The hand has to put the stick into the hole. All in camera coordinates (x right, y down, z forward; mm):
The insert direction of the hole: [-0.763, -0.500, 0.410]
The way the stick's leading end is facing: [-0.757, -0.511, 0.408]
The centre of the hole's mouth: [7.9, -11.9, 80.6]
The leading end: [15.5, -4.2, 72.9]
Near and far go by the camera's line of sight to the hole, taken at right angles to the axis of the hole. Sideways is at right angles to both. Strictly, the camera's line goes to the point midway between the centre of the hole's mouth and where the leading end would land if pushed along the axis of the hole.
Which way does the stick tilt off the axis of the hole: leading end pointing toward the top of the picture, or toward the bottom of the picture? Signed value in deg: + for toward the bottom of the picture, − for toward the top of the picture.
-1
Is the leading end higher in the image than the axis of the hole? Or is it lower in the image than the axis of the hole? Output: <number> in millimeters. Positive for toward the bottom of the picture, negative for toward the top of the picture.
2
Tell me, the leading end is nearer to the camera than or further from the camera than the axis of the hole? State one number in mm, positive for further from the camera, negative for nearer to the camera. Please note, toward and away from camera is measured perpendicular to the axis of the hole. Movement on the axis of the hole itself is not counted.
-3
